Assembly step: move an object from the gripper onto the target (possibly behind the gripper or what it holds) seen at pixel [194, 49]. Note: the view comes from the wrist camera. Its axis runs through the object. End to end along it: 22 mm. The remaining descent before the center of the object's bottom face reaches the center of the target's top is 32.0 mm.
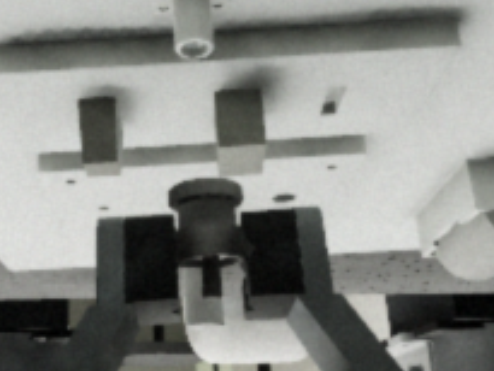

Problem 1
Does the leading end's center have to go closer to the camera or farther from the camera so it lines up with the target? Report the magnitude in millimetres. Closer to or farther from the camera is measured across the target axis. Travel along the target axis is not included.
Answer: farther, 0.2 mm

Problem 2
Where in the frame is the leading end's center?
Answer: [204, 189]

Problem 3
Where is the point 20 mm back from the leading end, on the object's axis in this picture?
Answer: [211, 288]

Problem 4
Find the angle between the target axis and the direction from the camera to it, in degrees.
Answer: 59°

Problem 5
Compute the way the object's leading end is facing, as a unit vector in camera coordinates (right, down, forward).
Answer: [-0.05, -0.96, 0.29]

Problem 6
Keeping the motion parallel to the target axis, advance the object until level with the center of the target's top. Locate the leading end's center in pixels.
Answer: [195, 48]

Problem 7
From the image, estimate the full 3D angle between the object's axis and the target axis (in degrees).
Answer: 2°
